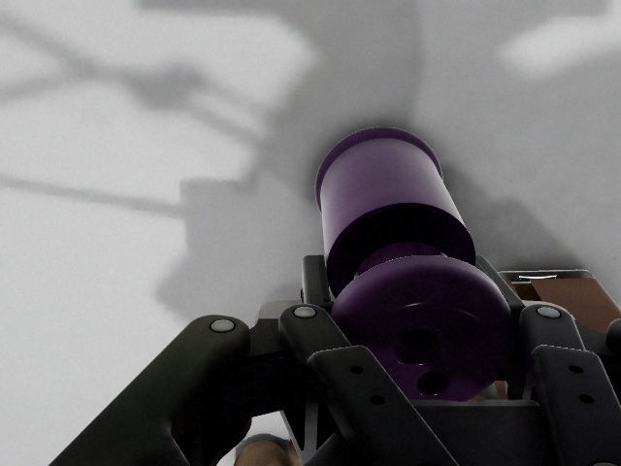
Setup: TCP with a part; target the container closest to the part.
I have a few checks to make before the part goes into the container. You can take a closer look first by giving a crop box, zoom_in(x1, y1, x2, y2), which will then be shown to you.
zoom_in(320, 210, 550, 440)
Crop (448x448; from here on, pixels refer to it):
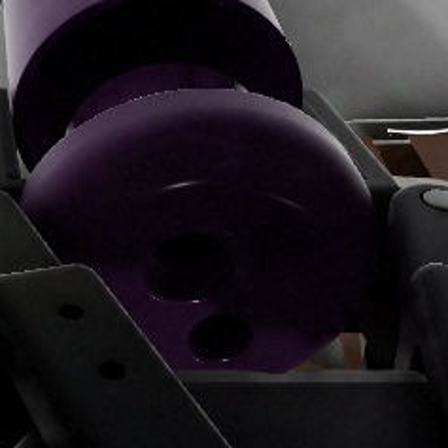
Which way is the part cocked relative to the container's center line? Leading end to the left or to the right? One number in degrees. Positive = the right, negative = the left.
+0.6
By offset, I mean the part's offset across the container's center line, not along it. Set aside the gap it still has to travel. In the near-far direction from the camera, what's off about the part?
It's too far from the camera.
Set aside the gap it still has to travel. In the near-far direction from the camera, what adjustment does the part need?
Move it nearer the camera.
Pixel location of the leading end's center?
[163, 146]
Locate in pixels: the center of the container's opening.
[157, 114]
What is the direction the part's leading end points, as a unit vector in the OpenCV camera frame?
[-0.02, -0.53, 0.84]
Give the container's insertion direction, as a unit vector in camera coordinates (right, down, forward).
[-0.02, -0.52, 0.86]
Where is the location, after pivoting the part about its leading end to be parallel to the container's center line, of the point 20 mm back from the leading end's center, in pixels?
[189, 239]
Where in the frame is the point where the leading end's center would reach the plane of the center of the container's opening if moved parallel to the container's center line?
[158, 129]
